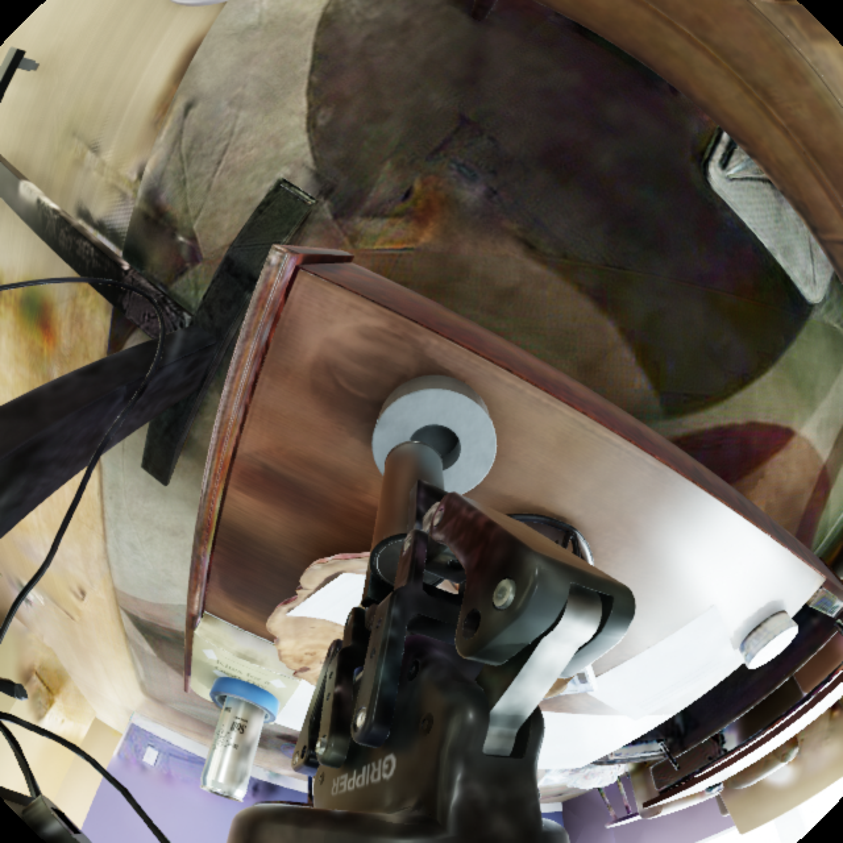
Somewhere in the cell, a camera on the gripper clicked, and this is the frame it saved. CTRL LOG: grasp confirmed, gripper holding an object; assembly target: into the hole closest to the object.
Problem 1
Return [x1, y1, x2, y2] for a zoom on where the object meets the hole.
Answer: [330, 360, 510, 540]
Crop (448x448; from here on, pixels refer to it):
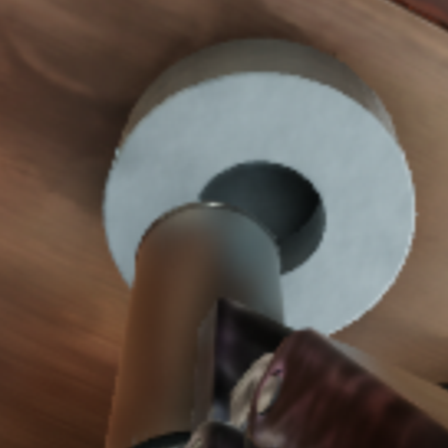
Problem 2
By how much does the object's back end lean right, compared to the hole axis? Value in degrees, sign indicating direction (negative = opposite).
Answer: 2
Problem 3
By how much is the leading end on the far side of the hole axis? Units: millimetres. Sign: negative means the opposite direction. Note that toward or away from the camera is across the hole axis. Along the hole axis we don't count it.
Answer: -2.7
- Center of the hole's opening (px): [259, 221]
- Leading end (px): [208, 265]
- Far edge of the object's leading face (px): [206, 327]
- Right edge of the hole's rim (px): [325, 224]
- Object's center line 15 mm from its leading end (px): [206, 299]
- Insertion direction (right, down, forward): [0.03, -0.40, 0.92]
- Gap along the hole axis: 28.2 mm
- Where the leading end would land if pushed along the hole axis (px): [213, 210]
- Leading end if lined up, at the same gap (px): [259, 278]
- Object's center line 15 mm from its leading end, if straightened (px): [204, 301]
